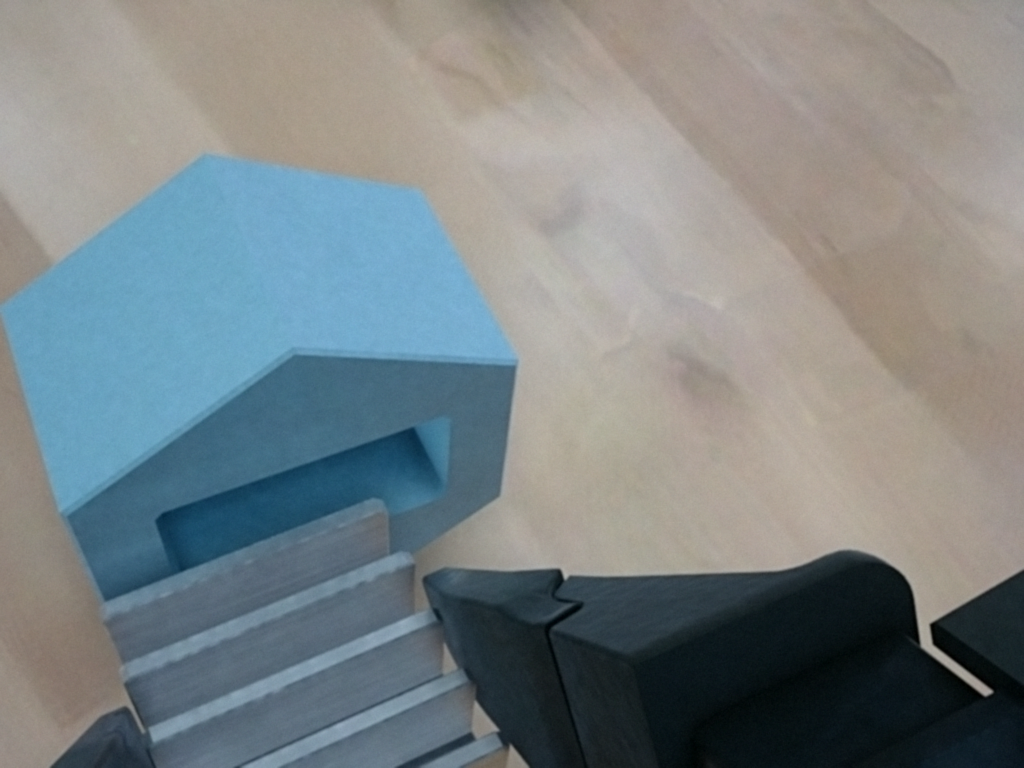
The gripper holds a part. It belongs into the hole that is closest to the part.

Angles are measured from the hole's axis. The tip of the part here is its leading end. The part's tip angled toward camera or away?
away
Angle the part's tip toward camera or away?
toward
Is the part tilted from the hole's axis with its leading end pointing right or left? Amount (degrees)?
Left, 2.1°
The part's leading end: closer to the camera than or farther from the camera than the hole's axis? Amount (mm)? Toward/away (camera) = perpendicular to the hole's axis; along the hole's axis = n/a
Farther, 9.1 mm
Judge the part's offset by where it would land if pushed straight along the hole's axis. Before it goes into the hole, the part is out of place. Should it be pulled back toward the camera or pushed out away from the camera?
Pulled back
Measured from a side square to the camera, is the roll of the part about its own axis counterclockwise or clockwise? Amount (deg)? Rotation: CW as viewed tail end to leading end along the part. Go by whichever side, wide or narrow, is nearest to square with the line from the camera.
Clockwise, 5.1°
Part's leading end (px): (252, 584)
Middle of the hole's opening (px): (312, 505)
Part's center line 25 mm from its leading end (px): (315, 730)
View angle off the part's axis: 60.9°
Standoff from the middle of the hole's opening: 3.5 mm
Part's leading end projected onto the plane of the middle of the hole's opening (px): (245, 565)
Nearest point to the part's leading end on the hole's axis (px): (321, 524)
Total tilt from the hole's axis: 2.8°
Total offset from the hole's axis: 15.3 mm
